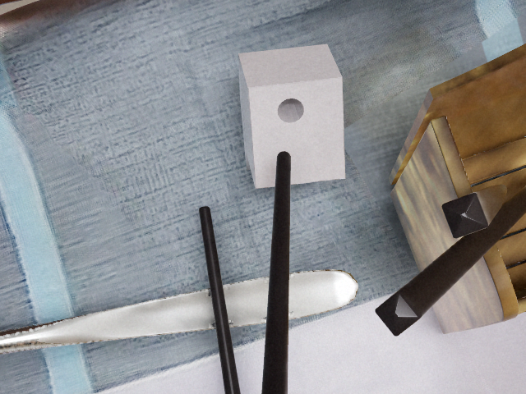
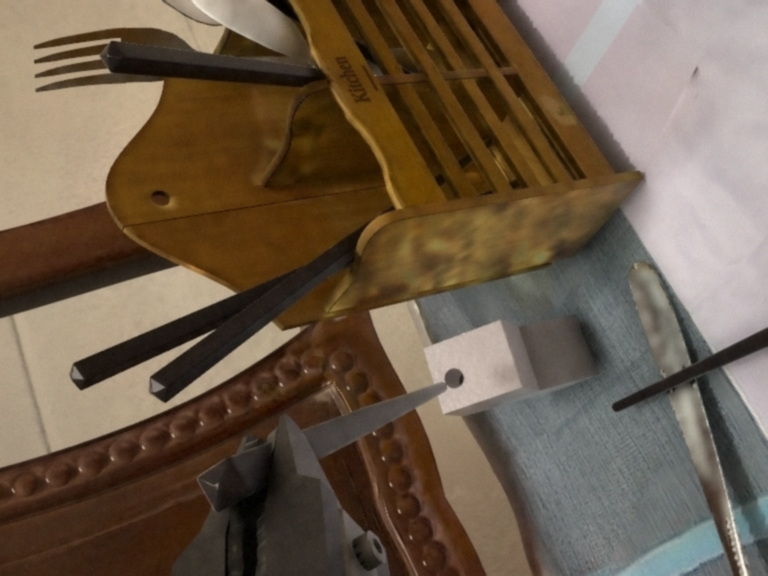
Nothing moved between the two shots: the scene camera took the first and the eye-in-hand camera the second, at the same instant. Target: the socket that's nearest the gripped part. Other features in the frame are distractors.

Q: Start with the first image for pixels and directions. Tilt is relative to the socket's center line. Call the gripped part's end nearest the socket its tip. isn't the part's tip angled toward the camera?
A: yes
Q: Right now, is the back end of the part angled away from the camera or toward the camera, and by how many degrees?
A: Away from the camera, 6 degrees
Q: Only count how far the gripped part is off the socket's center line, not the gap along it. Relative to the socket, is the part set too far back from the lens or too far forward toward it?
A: Too far back from the lens, 1 mm.
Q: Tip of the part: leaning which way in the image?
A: Right
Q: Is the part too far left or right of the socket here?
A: left
